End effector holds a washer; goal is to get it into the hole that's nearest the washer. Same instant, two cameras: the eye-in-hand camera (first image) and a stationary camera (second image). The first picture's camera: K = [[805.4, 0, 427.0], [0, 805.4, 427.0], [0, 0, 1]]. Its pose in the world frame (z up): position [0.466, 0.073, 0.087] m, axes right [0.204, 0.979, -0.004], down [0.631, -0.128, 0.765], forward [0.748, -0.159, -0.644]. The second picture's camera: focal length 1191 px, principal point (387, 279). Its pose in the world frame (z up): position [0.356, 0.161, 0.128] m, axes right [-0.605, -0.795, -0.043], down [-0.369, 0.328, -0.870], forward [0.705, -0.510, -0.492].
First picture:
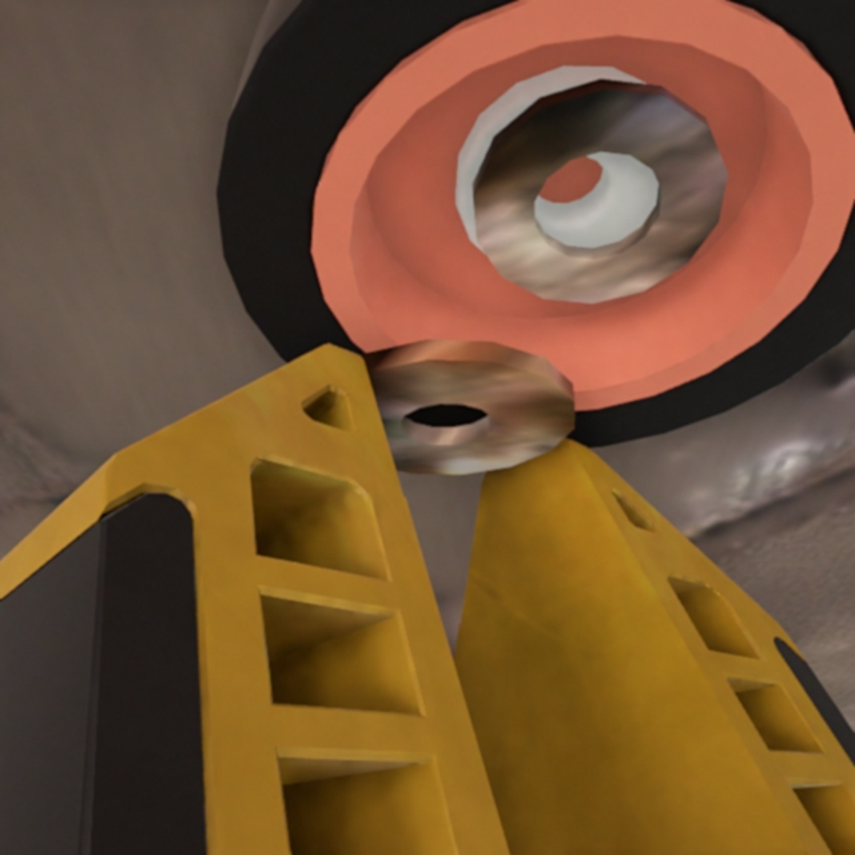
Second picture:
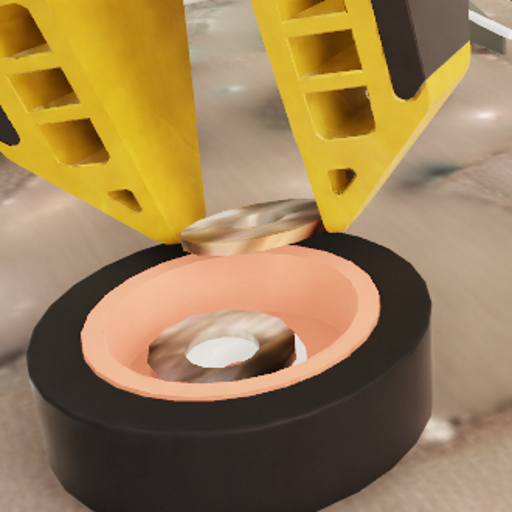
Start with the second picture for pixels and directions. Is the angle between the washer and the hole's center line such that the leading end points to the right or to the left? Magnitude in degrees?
5° right
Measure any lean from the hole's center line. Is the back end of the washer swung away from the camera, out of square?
Yes
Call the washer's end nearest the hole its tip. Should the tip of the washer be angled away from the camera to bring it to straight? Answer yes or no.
yes
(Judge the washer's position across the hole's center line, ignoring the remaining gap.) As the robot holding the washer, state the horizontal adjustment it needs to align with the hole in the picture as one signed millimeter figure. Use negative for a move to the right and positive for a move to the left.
+6.6 mm
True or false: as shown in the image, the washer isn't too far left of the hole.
True
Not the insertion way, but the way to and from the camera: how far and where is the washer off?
22.0 mm too far from the camera
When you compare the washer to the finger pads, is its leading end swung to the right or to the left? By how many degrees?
Unclear from this view: probably between 12° left and 21° right. I'd look again from closer, or from another side.
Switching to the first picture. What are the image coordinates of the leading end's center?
(446, 407)
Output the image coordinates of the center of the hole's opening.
(573, 251)
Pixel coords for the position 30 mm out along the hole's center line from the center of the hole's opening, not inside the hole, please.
(617, 493)
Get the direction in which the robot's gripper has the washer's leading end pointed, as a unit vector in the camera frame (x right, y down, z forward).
[-0.02, -0.90, 0.43]
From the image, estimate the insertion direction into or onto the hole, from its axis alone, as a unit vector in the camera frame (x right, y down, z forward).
[0.00, -0.76, 0.64]
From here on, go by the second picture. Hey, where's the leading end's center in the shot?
(259, 231)
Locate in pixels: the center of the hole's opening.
(232, 312)
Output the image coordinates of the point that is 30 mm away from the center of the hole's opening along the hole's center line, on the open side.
(212, 155)
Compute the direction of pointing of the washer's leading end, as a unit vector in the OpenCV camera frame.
[0.17, 0.94, 0.29]
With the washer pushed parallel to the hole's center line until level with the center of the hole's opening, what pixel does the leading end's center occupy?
(261, 250)
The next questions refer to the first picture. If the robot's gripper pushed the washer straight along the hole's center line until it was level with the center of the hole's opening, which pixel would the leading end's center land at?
(445, 381)
